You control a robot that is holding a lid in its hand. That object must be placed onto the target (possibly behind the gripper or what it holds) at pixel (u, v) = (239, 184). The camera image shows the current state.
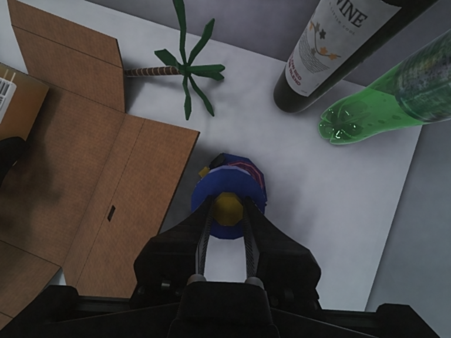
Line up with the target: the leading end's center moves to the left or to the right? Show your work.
Leading end at (228, 196), target at (239, 184)
Gap along the axis ≈ 15.3 mm
Pushed straight on, it lands at (228, 193)
Its miss has a component of 11.5 px to the left
Scale that way ≈ 0.79 px/mm
Offset = 11.5 / 0.79 = 14.6 mm
Answer: Right
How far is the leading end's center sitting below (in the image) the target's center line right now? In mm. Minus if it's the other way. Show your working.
Leading end at (228, 196), target at (239, 184)
Gap along the axis ≈ 15.3 mm
Pushed straight on, it lands at (228, 193)
Its miss has a component of 9.2 px toward the bottom of the picture
Scale that way ≈ 0.8 px/mm
Offset = 9.2 / 0.8 = 11.5 mm
Answer: 11.5
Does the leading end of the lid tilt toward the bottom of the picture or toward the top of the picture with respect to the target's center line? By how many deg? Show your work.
Leading end at (228, 196)
30 mm back along its center line: (227, 207)
If it were straight, that would be at (228, 202)
The difference has a component of 5.1 px toward the bottom of the picture
At about 1.09 px/mm, that's 5.1 / 1.09 = 4.7 mm
Its rear end leans asin(4.7 / 30) = 9° that way, so its leading end points toward the top of the picture
Answer: Up, 9°
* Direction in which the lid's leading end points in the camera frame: [0.03, -0.14, 0.99]
